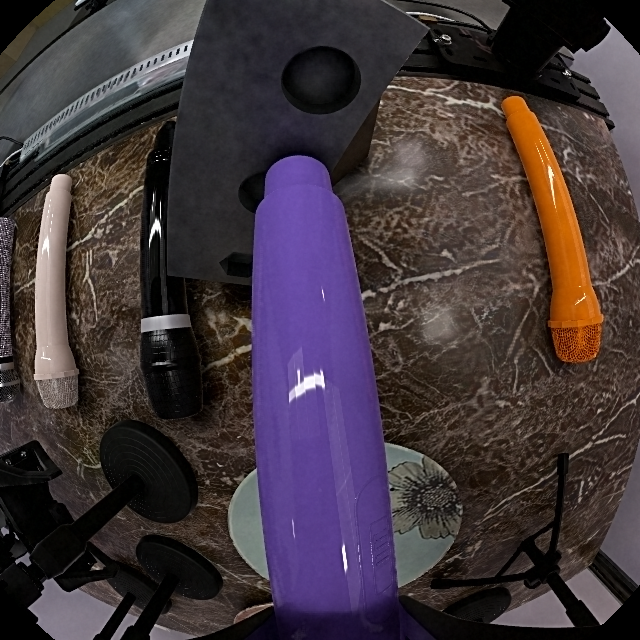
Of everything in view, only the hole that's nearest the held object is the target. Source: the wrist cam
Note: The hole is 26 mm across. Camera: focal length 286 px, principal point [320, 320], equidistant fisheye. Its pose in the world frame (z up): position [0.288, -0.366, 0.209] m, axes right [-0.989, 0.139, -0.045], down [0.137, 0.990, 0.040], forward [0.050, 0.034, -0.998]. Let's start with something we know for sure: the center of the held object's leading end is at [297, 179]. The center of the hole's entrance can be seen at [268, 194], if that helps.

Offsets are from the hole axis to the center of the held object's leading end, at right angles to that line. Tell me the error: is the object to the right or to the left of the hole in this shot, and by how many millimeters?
To the right, 12.1 millimeters

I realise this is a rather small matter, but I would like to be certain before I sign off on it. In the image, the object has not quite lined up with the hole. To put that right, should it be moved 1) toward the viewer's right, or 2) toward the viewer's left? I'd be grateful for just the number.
2

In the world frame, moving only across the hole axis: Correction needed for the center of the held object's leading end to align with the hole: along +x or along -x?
+x

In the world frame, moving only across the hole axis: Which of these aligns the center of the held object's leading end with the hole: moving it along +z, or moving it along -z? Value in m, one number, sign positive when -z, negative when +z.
0.0074

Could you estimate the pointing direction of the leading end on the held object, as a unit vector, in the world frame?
[-0.02, -0.92, -0.39]

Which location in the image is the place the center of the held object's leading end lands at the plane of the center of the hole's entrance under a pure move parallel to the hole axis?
[296, 173]

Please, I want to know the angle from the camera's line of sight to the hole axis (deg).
39.3

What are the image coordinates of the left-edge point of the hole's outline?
[238, 196]

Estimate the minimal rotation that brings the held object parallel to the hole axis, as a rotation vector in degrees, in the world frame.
[4, 0, 1]

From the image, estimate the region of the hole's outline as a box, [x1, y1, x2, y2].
[238, 169, 298, 215]

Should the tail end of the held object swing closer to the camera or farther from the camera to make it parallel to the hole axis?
Closer

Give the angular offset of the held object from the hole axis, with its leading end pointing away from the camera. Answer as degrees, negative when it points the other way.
-4.0

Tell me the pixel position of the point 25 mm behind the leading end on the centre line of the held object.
[300, 225]

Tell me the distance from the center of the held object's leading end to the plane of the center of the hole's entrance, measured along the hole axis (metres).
0.0040

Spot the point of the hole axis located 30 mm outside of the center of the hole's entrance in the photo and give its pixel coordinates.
[267, 246]

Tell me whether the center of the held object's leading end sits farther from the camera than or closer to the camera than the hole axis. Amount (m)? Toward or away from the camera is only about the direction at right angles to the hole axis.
0.0106 m closer
